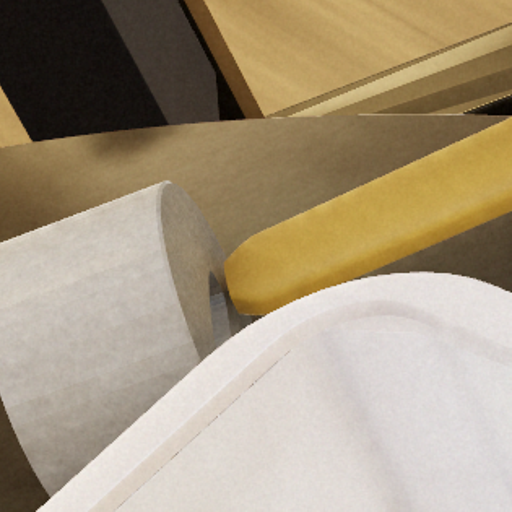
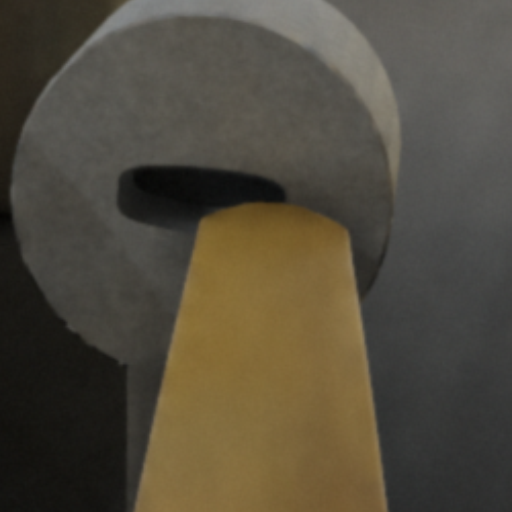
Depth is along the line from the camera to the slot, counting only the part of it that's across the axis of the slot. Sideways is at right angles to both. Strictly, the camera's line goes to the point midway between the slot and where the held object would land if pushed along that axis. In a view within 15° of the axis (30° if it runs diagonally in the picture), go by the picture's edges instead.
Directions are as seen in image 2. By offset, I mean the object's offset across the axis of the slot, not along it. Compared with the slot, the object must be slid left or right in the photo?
Left
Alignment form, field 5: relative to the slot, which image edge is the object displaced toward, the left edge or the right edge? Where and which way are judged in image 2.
Right edge
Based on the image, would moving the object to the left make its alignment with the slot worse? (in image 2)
No
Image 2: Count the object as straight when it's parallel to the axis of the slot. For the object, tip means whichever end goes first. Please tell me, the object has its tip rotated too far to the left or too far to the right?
Too far to the left.
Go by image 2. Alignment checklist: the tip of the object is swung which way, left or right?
left
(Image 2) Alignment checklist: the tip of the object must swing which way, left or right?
right
